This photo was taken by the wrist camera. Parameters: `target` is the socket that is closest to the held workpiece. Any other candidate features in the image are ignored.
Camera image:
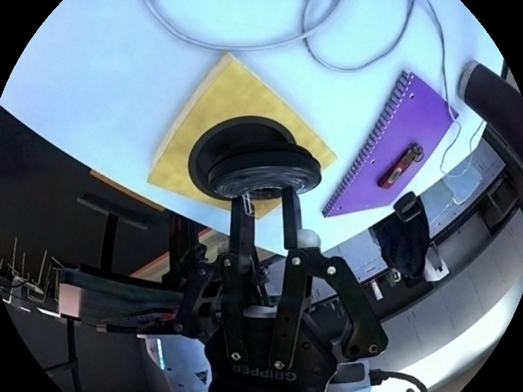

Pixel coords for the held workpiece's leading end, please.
(264, 166)
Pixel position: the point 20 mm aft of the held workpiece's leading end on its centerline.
(266, 193)
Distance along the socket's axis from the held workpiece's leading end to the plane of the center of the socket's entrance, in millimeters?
15.8 mm
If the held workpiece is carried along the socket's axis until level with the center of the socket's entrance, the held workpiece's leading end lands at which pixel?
(258, 152)
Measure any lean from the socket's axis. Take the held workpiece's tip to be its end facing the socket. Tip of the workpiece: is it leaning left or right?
Right.
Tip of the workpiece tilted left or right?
Right
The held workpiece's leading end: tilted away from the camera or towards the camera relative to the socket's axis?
towards
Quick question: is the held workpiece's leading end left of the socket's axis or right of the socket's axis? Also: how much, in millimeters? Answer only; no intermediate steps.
13.6 mm right
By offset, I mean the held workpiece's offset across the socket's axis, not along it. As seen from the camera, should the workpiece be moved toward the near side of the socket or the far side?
far
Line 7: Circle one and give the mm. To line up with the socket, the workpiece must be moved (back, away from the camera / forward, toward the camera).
Back, away from the camera, 8.8 mm
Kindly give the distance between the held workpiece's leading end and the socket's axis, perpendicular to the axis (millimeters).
16.2
